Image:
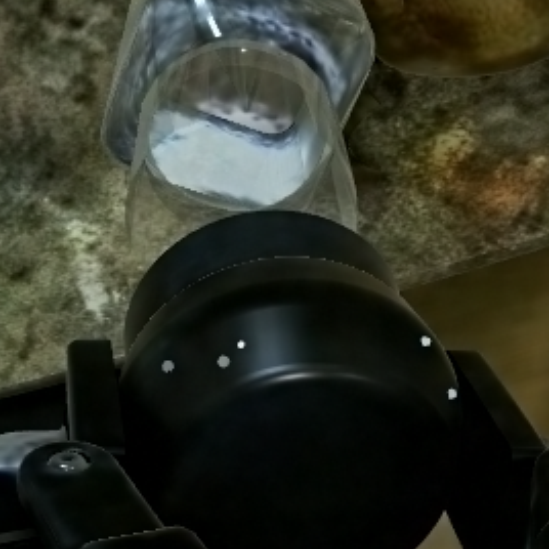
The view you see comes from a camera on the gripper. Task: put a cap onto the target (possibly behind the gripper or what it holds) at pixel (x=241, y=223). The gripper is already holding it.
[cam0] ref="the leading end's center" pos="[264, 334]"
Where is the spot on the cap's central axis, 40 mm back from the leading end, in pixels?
[299, 494]
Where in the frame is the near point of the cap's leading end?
[259, 209]
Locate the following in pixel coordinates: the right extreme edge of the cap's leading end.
[401, 319]
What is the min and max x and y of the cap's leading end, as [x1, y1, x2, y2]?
[123, 208, 400, 442]
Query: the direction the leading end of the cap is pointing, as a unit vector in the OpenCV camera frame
[0.01, -0.45, 0.89]
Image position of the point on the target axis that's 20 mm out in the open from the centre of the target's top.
[243, 280]
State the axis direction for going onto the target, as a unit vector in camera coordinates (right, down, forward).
[0.10, -0.47, 0.87]
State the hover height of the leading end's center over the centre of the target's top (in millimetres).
27.1 mm
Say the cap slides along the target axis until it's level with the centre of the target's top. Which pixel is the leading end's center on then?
[259, 251]
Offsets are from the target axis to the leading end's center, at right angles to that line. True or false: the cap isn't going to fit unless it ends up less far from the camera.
True
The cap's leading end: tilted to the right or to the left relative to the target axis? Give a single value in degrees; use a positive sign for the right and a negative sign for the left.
-5
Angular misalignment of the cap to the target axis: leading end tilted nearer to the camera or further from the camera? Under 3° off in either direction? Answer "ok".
ok
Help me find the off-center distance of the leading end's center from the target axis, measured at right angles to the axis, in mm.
7.1 mm
